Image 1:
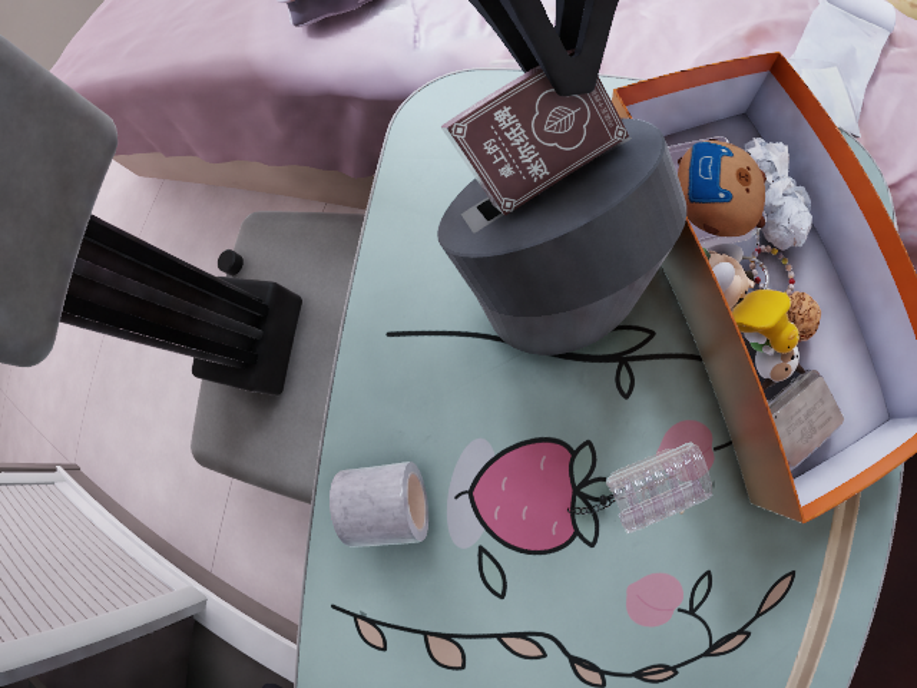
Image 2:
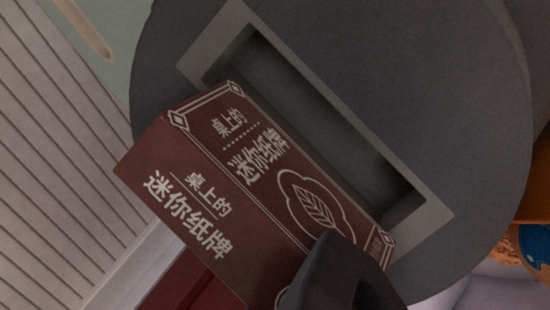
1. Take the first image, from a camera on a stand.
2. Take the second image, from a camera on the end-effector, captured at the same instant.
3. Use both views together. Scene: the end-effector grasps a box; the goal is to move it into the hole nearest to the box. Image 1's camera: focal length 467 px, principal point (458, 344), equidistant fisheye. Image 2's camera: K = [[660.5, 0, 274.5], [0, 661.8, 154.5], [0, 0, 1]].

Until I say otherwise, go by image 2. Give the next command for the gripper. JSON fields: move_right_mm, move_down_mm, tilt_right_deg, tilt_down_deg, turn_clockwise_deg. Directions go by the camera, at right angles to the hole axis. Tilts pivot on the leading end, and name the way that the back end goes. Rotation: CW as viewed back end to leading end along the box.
{"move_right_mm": 4.5, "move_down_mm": -12.1, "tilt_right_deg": -2, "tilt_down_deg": 4, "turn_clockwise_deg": 1}
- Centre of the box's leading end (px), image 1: (561, 171)
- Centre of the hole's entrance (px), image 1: (544, 175)
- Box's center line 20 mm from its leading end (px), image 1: (537, 129)
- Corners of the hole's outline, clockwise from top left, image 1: (475, 207), (593, 136), (615, 145), (487, 221)
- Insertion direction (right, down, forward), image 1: [0.51, 0.66, 0.55]
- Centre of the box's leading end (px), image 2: (290, 182)
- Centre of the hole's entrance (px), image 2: (310, 138)
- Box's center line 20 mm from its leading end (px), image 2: (267, 209)
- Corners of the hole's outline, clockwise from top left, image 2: (249, 21), (427, 200), (368, 247), (199, 79)
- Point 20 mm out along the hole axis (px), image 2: (287, 166)
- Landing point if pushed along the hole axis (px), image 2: (293, 178)
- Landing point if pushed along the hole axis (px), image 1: (563, 176)
